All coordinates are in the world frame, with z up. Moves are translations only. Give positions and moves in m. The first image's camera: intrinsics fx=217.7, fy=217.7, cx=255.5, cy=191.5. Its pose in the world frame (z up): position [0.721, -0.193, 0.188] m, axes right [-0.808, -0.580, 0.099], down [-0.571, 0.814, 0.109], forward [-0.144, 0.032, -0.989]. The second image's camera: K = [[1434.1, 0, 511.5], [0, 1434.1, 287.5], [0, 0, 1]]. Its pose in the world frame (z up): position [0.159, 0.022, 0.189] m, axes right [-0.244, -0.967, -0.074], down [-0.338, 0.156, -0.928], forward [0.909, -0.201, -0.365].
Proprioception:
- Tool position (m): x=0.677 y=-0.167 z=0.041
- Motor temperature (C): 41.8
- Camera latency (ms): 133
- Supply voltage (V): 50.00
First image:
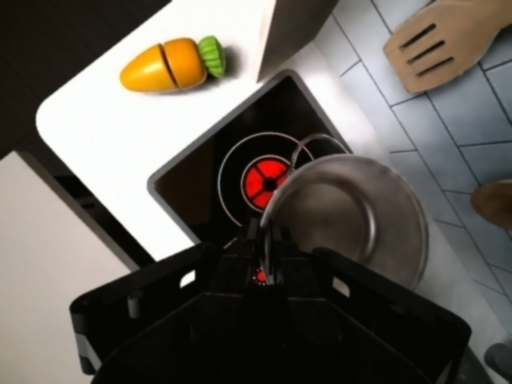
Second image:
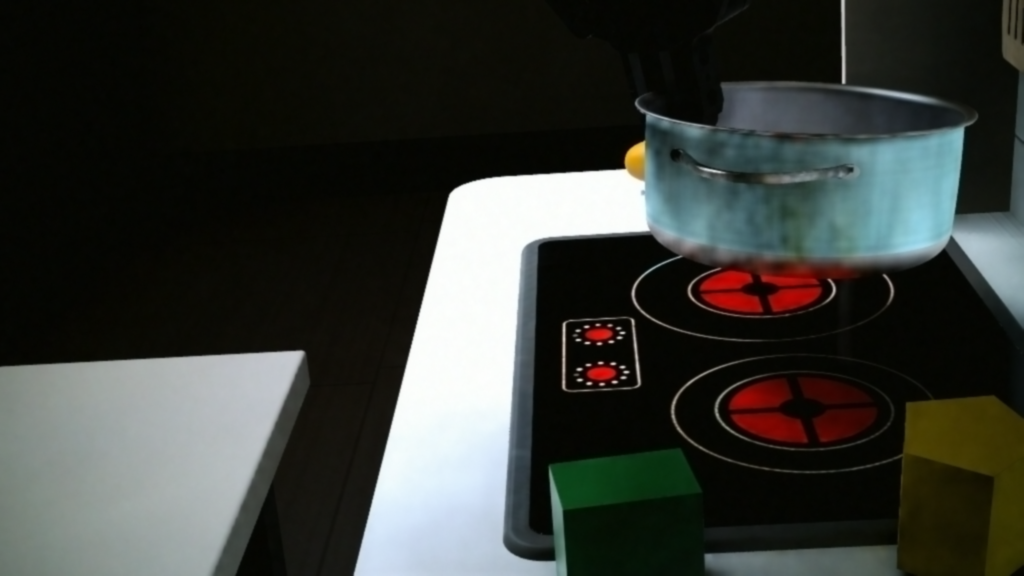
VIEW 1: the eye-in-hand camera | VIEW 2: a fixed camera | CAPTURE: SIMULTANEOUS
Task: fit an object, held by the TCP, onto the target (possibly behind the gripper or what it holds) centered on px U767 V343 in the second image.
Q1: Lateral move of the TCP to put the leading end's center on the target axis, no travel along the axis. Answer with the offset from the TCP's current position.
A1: x=0.002 y=0.010 z=0.000

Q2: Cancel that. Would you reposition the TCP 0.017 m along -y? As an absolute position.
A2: x=0.677 y=-0.184 z=0.041
